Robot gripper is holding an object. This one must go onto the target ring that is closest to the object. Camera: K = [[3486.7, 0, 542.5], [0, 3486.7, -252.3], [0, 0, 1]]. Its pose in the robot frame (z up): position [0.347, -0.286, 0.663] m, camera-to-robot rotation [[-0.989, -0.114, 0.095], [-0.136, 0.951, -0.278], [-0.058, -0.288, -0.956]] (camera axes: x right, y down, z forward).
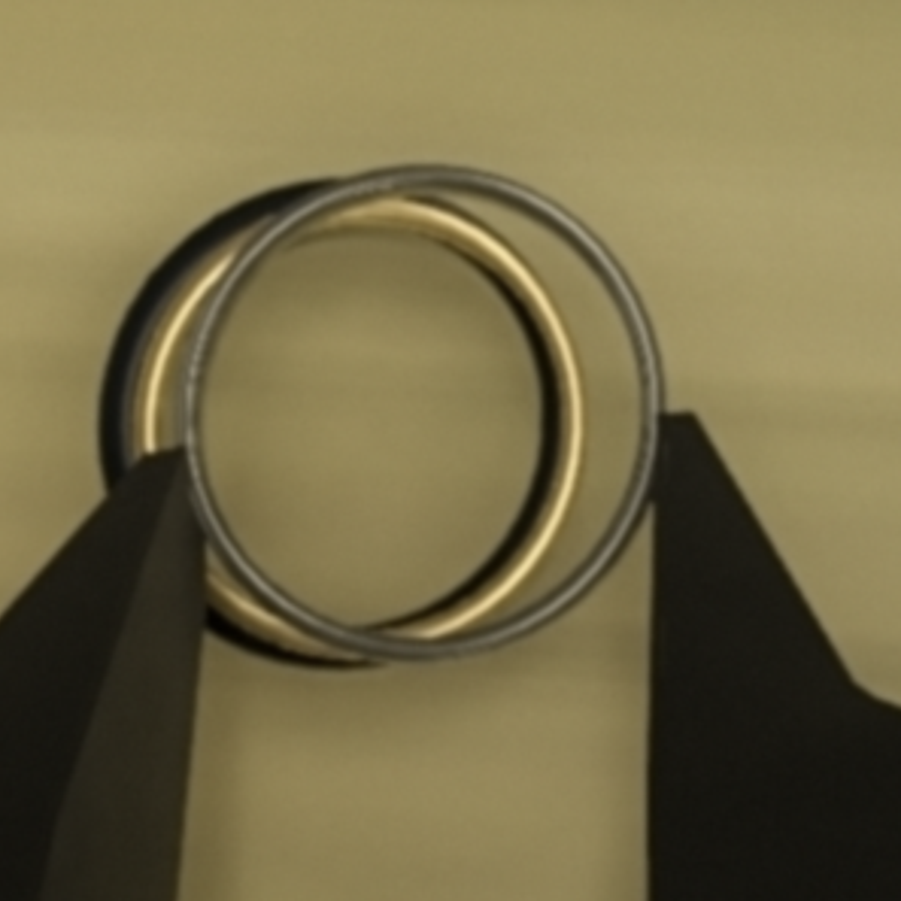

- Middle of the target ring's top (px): (358, 421)
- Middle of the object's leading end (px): (424, 414)
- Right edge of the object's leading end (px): (668, 412)
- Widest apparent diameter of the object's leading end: 495 px
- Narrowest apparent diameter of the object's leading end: 481 px
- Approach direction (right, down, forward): [0.06, 0.29, 0.96]
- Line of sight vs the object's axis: 9 deg
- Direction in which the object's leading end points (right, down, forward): [0.07, 0.31, 0.95]
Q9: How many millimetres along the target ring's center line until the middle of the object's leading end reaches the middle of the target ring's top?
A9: Unclear when looking along the axis: roughly 0 to 15 mm. A side view would help.
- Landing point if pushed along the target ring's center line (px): (449, 443)
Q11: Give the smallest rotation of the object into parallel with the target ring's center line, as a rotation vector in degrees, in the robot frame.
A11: [-1, -1, 0]
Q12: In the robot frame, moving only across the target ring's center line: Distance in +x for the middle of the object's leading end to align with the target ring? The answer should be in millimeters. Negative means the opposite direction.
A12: +4.4
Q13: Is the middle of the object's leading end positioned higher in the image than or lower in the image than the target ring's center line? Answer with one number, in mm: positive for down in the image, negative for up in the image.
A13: +1.0
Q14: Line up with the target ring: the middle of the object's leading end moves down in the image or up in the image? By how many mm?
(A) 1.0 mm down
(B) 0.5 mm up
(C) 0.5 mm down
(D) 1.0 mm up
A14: D
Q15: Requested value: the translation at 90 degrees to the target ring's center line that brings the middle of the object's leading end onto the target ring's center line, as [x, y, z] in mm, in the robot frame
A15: [4.4, -0.4, 0.0]
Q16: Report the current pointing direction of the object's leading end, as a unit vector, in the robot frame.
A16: [-0.01, 0.02, -1.00]
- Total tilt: 1 deg
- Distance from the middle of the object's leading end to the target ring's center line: 4.4 mm
